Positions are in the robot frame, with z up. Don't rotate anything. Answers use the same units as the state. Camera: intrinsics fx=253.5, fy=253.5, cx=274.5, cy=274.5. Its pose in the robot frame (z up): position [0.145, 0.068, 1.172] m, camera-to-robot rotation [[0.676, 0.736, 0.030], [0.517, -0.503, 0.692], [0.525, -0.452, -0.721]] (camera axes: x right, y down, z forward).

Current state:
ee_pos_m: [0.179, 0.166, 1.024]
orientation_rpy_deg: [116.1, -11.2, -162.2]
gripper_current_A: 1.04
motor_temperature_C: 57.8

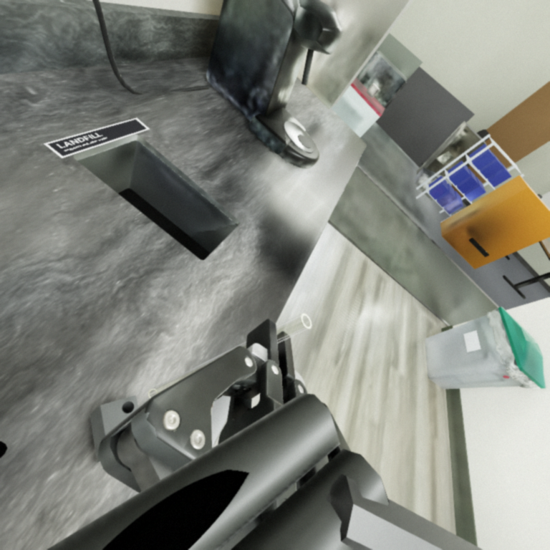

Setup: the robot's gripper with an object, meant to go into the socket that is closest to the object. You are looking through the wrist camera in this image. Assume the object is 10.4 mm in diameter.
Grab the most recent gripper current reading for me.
1.04 A
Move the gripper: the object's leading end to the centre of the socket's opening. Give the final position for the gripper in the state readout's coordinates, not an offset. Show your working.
Now at [0.179, 0.166, 1.024]
Move by [-0.007, -0.019, -0.030]
x: 0.179 - 0.007 = 0.172
y: 0.166 - 0.019 = 0.147
z: 1.024 - 0.030 = 0.994
Answer: [0.172, 0.147, 0.994]
